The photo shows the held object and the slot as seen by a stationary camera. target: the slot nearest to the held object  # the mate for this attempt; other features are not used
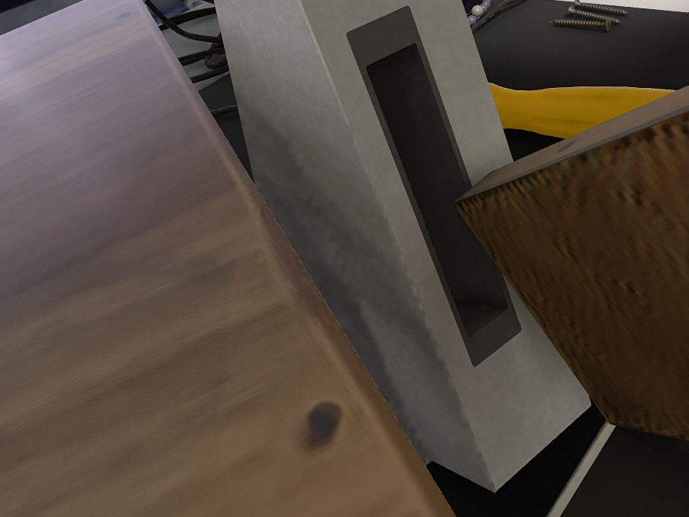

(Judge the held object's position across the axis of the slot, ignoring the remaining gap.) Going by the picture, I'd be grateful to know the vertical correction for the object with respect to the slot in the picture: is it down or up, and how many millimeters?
Up, 22.3 mm
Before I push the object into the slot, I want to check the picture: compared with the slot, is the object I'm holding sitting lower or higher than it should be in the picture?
lower
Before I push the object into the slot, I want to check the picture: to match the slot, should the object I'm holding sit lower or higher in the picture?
higher
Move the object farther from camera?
No
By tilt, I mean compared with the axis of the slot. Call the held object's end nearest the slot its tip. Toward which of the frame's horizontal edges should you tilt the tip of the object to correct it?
Toward the top edge
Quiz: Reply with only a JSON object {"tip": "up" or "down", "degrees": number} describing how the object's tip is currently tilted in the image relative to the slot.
{"tip": "down", "degrees": 8}
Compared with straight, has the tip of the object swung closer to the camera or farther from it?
farther
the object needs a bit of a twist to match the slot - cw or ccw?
cw
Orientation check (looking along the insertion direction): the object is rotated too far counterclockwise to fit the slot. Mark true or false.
True
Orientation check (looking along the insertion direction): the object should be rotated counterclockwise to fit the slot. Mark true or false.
False
